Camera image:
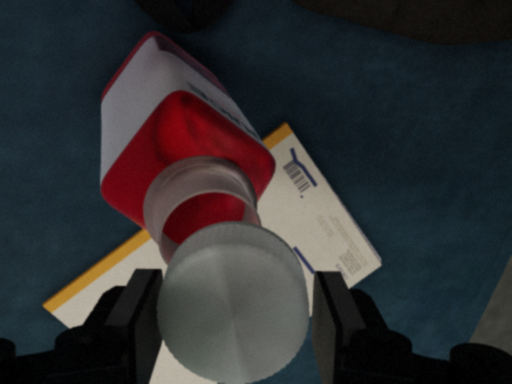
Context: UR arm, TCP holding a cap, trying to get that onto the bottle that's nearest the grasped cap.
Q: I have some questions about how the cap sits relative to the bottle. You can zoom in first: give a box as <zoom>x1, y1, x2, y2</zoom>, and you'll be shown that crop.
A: <zoom>90, 104, 370, 384</zoom>
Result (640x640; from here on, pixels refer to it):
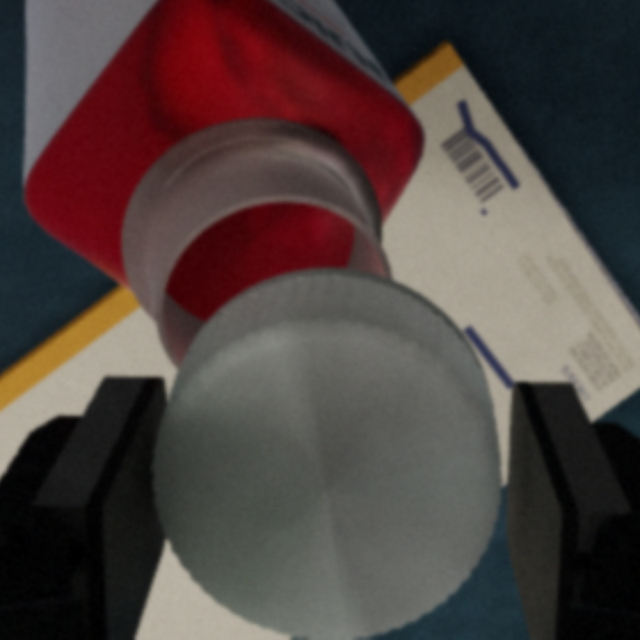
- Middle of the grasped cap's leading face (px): x=332, y=420
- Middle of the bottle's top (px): x=277, y=305
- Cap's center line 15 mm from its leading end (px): x=329, y=475
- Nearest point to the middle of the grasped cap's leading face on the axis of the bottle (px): x=311, y=400
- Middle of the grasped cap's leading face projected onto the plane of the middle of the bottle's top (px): x=297, y=325
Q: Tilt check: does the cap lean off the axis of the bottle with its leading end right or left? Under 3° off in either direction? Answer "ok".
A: Right
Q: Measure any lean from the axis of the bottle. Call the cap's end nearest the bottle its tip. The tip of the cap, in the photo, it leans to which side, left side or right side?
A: right
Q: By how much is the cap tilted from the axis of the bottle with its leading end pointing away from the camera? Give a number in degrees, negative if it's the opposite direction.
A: +15
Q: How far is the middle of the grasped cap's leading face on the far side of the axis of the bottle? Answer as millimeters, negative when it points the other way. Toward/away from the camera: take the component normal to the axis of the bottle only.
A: +4.2
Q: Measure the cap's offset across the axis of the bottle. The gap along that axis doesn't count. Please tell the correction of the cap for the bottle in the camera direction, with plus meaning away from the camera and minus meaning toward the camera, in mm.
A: -4.2 mm
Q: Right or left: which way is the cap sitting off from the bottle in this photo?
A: right
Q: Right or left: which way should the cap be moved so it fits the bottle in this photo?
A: left
